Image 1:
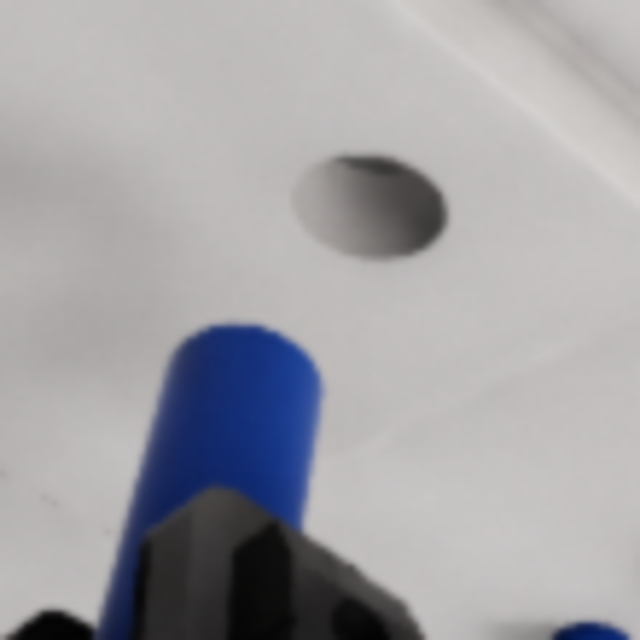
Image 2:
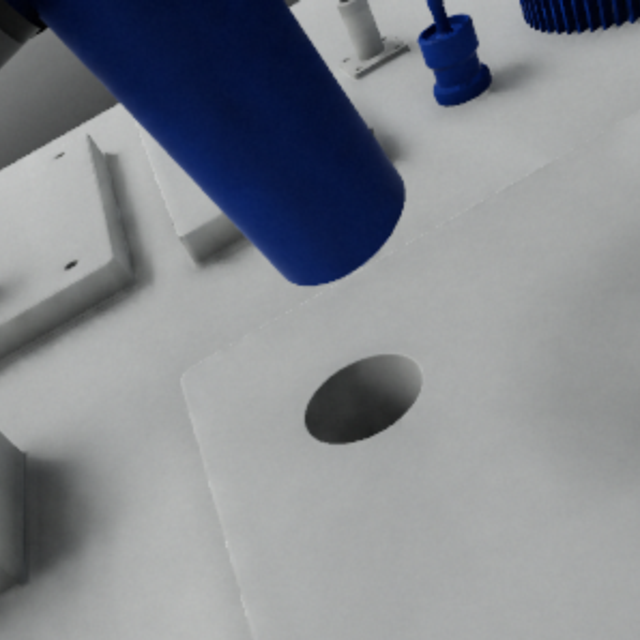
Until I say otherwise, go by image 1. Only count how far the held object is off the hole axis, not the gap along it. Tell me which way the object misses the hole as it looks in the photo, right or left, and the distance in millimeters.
Left, 9.6 millimeters
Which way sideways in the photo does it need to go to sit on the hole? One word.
right
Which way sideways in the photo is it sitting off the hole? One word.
left
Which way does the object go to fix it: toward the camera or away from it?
Toward the camera, 1.3 mm.
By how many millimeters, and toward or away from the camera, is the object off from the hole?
1.3 mm away from the camera.
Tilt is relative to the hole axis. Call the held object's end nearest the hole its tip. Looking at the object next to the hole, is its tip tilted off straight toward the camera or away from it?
Its tip is tilted off away from the camera.
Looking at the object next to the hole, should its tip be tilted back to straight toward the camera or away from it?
Its tip should be tilted back toward the camera.
